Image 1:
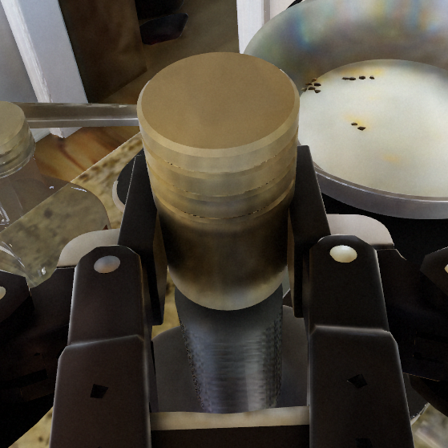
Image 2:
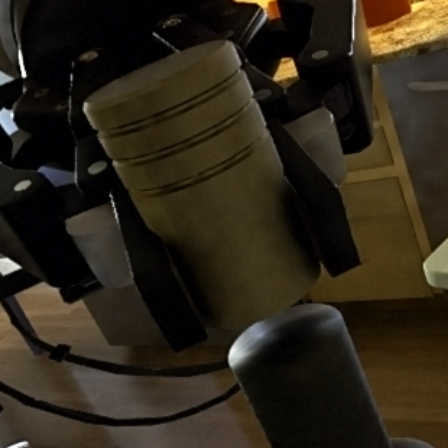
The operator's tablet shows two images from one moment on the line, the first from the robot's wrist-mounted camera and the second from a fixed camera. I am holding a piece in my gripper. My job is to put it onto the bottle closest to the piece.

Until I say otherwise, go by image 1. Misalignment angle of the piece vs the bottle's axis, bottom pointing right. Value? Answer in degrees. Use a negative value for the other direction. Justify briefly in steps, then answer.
Bottom at (227, 256)
50 mm back along its center line: (217, 100)
If it were straight, that would be at (212, 102)
The difference has a component of 5.8 px right
At about 5.26 px/mm, that's 5.8 / 5.26 = 1.1 mm
Its rear end leans asin(1.1 / 50) = 1° that way, so its bottom points left
So: -1
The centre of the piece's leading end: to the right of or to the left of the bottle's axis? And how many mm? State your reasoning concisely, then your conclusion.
Bottom at (227, 256), bottle at (228, 290)
Gap along the axis ≈ 14.7 mm
Pushed straight on, it lands at (231, 288)
Its miss has a component of 3.2 px right
Scale that way ≈ 3.76 px/mm
Offset = 3.2 / 3.76 = 0.9 mm
So: 0.9 mm right
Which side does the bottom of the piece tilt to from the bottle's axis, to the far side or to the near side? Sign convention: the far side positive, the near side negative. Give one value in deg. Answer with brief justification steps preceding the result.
If it were straight, the piece would be seen about 35° from end-on
It's seen about 36° from end-on
Its rear end leans 36 - 35 = 1° to the far side, so its bottom points to the near side
So: -1
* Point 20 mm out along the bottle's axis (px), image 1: (223, 245)
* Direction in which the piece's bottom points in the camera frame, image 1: [0.05, 0.74, 0.67]
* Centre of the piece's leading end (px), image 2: (259, 288)
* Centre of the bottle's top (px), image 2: (285, 338)
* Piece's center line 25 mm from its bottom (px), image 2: (213, 191)
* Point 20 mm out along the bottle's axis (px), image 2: (253, 267)
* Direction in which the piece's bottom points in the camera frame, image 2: [0.34, 0.81, 0.48]
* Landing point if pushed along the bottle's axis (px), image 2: (282, 340)
